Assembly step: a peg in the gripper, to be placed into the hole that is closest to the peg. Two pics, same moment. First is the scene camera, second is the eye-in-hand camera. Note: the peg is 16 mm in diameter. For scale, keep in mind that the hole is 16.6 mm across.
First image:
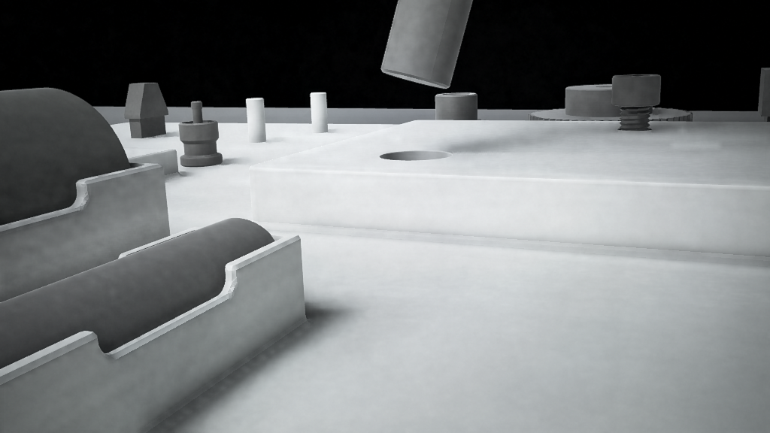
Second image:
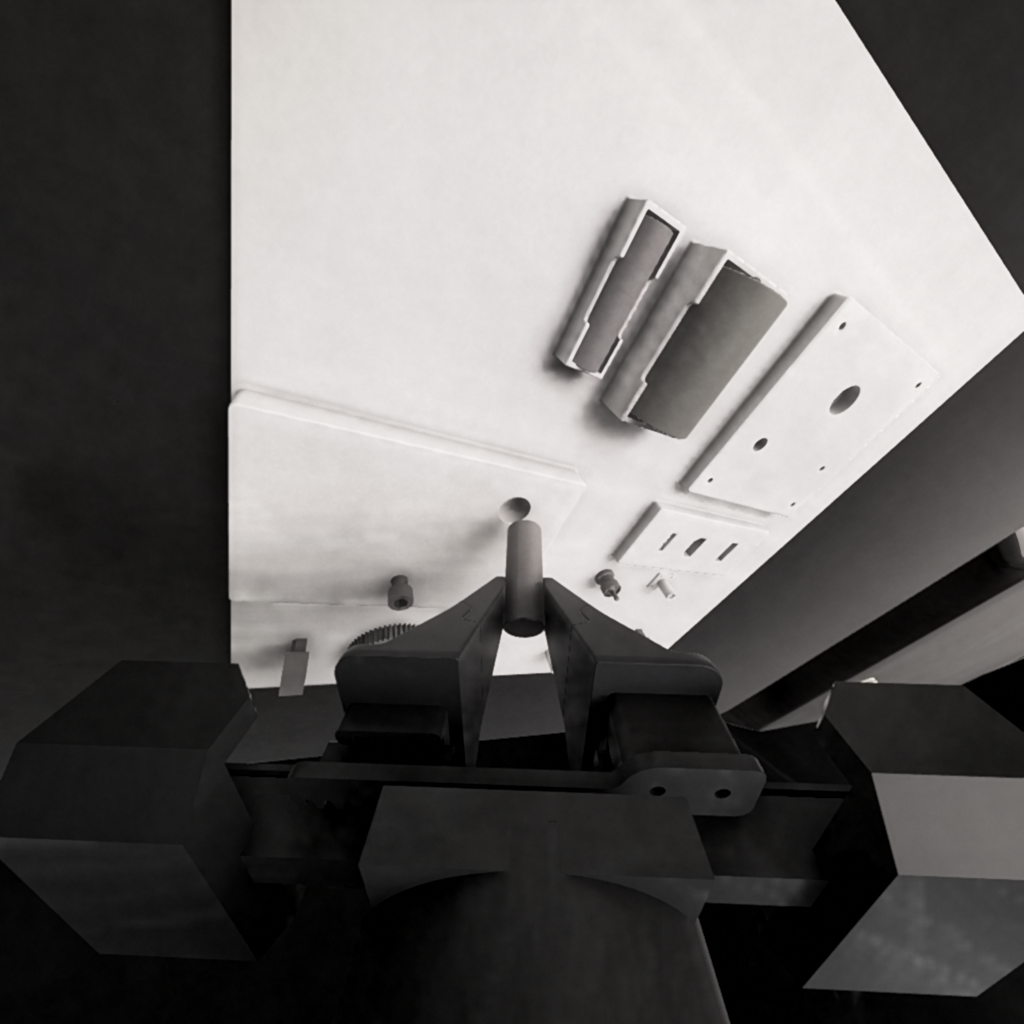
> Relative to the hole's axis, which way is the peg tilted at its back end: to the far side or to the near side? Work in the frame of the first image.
Far side
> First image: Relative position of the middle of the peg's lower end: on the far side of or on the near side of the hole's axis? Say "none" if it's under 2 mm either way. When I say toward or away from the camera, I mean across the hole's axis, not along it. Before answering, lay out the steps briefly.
The first image: leading end at (414, 80), hole at (416, 154)
The second image: leading end at (524, 530), hole at (514, 510)
Let g be the gap along the axis, d the offset away from the first image's camera, and s the offset to the right in the first image
s ≈ 0.1 mm
In the first image it looks 16.8 mm out along the axis: 0.99 g + 0.14 d = 16.8
In the second image it looks 10.4 mm out along the axis: 0.7 g + 0.68 d - 0.24 s = 10.4
Solving: g = 17.3 mm, d = -2.5 mm
Final answer: Near side
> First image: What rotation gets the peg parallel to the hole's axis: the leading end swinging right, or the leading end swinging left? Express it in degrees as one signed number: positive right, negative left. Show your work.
Leading end at (414, 80)
10 mm back along its center line: (426, 36)
If it were straight, that would be at (413, 34)
The difference has a component of 12.6 px right
At about 4.5 px/mm, that's 12.6 / 4.5 = 2.8 mm
Its back end leans asin(2.8 / 10) = 16° that way, so its leading end points left
Final answer: 16
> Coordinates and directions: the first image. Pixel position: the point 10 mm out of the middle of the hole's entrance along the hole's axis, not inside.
(414, 111)
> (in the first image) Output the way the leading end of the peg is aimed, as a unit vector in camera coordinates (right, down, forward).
[-0.25, 0.96, 0.13]
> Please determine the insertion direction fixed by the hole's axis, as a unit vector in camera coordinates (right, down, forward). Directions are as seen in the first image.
[0.03, 0.97, 0.22]
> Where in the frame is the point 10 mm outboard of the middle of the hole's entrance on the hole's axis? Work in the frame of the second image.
(520, 523)
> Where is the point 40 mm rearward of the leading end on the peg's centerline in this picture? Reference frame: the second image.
(523, 607)
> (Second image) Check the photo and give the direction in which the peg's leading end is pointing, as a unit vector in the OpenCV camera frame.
[0.03, -0.72, 0.69]
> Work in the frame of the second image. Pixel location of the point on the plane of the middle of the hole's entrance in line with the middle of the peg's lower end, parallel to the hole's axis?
(514, 506)
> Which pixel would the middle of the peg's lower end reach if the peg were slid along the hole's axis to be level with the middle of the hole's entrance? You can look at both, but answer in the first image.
(416, 156)
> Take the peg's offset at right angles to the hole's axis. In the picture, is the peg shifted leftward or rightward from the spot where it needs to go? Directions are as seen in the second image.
It's shifted rightward.
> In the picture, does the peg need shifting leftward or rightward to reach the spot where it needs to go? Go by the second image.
It needs shifting leftward.
